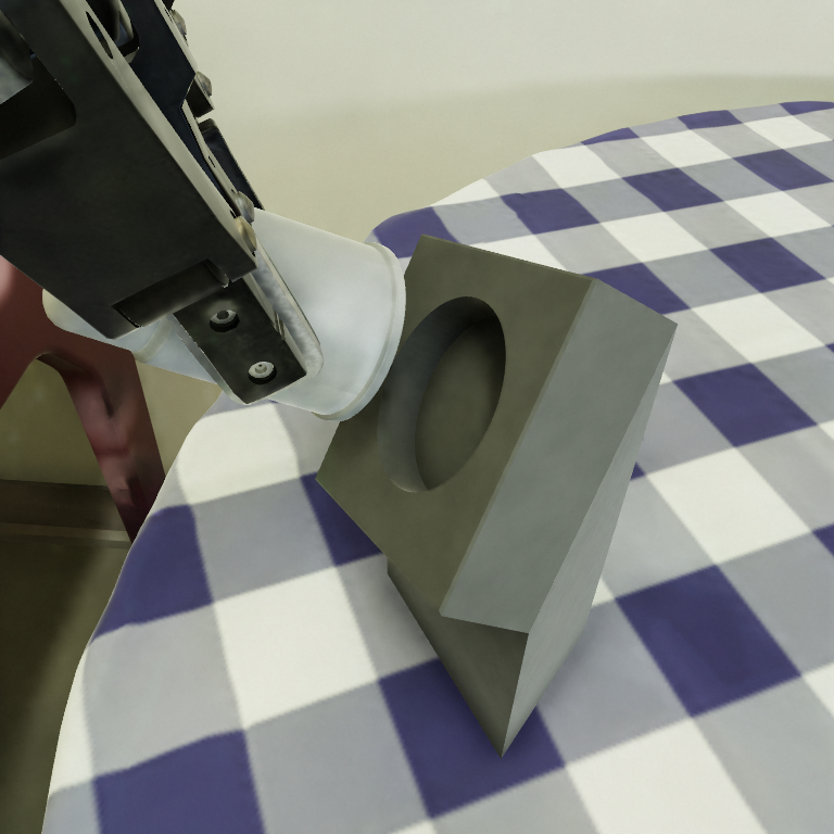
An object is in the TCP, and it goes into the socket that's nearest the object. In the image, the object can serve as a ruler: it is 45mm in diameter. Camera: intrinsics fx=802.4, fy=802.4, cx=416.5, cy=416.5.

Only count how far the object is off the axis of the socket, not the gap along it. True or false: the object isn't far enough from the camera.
False
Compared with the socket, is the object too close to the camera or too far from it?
Too far
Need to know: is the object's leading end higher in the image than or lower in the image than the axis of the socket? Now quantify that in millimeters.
6 mm higher
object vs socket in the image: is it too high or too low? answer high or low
high
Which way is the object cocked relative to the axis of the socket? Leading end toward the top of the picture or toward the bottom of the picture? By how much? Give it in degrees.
4° up
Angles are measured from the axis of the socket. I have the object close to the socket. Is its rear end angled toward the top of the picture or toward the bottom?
Bottom
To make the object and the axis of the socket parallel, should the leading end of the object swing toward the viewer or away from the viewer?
Toward
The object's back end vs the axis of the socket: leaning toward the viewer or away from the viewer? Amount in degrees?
3° toward
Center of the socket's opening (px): (435, 392)
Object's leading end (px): (352, 333)
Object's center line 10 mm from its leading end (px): (317, 322)
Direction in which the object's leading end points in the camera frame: [0.80, 0.20, 0.57]
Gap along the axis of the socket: 16 mm
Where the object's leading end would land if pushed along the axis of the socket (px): (404, 354)
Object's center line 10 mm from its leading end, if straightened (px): (317, 318)
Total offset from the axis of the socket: 21 mm
